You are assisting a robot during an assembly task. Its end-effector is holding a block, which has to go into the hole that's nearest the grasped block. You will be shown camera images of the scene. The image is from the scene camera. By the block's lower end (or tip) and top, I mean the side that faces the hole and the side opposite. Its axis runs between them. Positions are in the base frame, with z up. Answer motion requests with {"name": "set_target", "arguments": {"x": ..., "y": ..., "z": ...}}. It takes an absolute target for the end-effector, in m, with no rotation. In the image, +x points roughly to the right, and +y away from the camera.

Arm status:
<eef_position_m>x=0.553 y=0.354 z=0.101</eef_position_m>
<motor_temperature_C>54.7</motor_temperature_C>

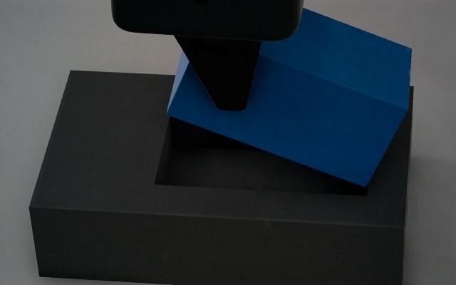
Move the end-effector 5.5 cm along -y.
{"name": "set_target", "arguments": {"x": 0.553, "y": 0.299, "z": 0.101}}

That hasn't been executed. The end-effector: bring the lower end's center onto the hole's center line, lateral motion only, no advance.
{"name": "set_target", "arguments": {"x": 0.551, "y": 0.357, "z": 0.101}}
